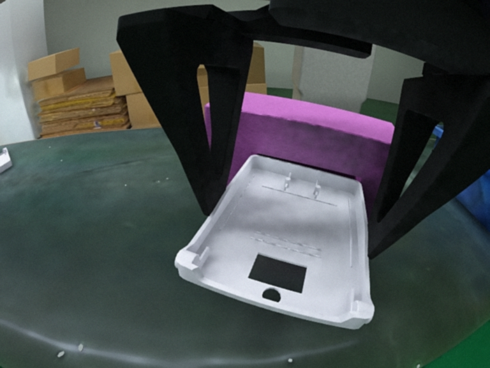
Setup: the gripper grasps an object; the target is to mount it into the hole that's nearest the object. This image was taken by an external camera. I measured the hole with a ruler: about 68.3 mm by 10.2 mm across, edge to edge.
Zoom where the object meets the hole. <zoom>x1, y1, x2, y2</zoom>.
<zoom>200, 88, 480, 368</zoom>
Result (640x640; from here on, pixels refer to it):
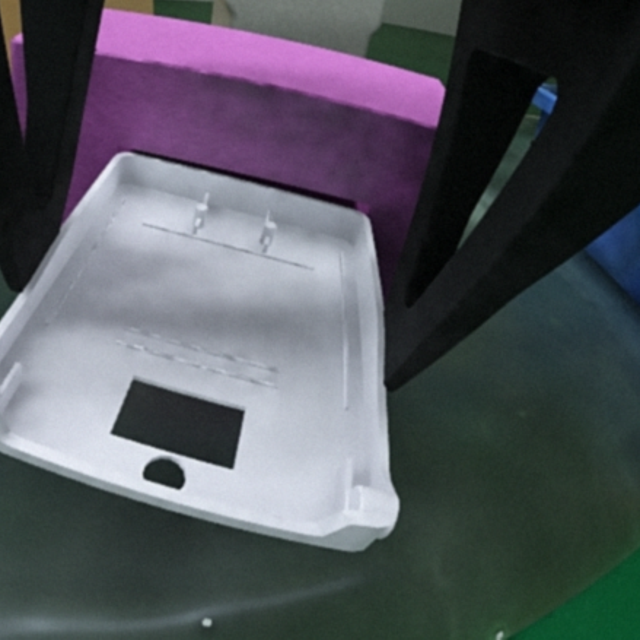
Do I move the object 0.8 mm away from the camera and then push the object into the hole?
No. That move goes the wrong way. Swing the object's tail end 4° away from the camera, pivoting on its leading end. Move the object 0.8 mm toward the camera. Then slide it straight in.
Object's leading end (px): (240, 195)
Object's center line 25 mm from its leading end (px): (228, 247)
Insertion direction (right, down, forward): [0.33, -0.55, 0.77]
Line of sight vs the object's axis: 28°
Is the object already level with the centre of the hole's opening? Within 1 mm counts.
Yes
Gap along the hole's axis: 0.9 mm
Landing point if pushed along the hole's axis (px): (241, 193)
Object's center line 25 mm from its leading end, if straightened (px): (226, 253)
